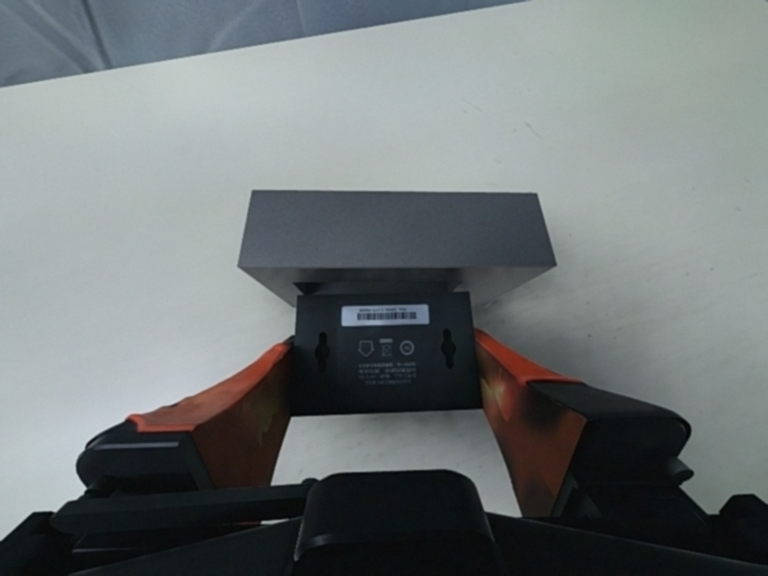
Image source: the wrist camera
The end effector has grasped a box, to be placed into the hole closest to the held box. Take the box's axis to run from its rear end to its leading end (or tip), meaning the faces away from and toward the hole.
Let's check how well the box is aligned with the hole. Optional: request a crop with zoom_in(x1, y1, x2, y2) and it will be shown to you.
zoom_in(250, 120, 590, 460)
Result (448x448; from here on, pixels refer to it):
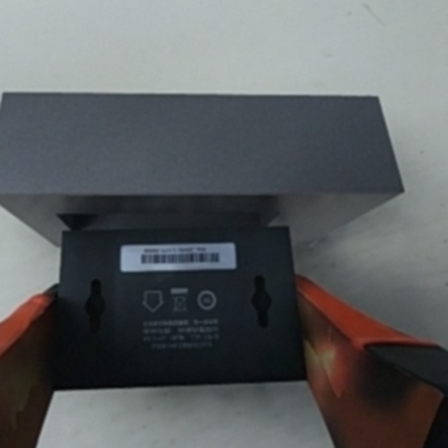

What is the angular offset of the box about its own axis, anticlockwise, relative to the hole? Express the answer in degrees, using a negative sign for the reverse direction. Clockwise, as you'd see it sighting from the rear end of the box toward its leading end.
+0.5

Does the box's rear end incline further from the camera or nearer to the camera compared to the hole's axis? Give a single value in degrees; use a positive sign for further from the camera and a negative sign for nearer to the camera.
+4.3

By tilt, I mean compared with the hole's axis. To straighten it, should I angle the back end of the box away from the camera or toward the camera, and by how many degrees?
Toward the camera, 4.3 degrees

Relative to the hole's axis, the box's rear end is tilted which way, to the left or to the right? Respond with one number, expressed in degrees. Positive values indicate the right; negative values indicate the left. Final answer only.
+0.5

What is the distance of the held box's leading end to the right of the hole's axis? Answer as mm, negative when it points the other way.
+2.7

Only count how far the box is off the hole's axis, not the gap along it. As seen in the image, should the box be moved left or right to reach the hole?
Left

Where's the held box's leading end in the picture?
(176, 234)

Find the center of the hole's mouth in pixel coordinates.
(169, 223)

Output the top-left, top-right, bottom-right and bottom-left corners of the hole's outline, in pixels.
(55, 213), (280, 212), (261, 230), (73, 232)

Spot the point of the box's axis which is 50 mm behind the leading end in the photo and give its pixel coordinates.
(180, 371)

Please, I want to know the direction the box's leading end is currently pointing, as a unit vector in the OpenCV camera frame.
[-0.03, -0.97, 0.25]

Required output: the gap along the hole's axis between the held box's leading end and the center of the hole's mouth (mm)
4.9 mm

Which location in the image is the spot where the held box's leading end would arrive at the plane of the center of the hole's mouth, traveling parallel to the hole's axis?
(175, 223)
